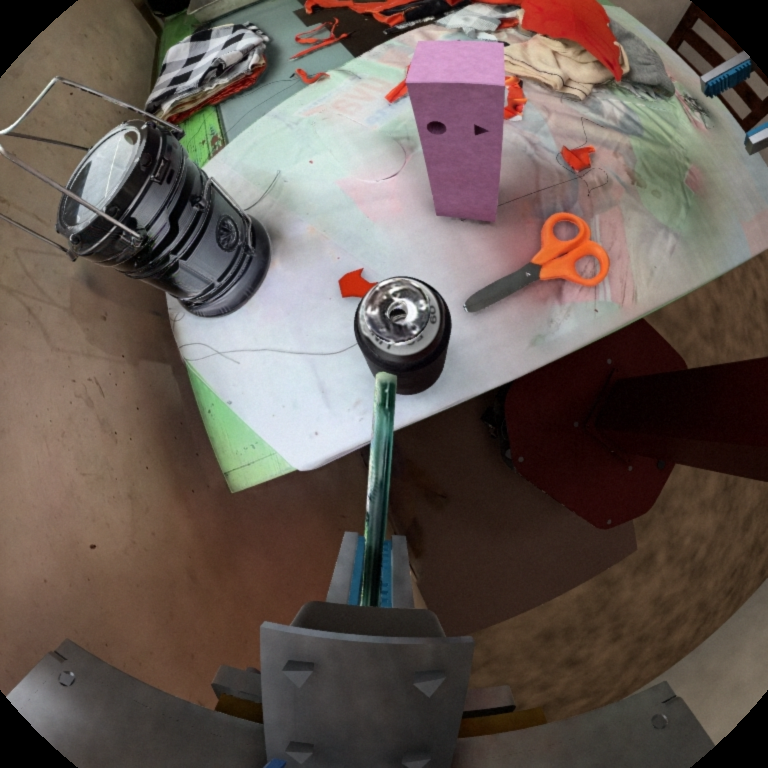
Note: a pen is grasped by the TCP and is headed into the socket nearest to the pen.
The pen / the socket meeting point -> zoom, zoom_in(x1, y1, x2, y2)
zoom_in(190, 80, 620, 510)
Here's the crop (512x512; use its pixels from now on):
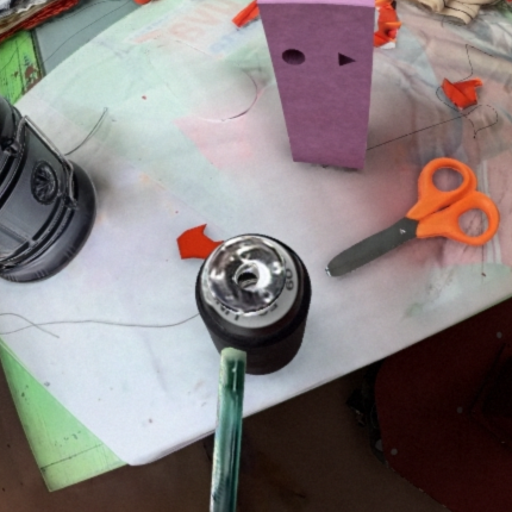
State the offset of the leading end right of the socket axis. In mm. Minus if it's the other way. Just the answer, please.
-1.9
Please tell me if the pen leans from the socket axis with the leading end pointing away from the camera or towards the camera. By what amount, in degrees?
4° away
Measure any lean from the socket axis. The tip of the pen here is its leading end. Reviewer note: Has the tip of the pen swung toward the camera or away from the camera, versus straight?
The tip has swung 4° away from the camera.
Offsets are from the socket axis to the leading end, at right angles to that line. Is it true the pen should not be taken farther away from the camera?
Yes
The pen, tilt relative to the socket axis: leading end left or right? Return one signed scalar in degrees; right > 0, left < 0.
-7
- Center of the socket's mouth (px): [293, 57]
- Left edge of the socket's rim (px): [281, 55]
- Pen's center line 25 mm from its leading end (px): [228, 421]
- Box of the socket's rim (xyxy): [281, 49, 305, 65]
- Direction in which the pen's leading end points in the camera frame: [0.07, -0.99, 0.11]
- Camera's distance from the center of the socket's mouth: 19.8 cm
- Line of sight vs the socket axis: 43°
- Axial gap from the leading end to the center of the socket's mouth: 133.8 mm
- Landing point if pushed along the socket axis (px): [288, 59]
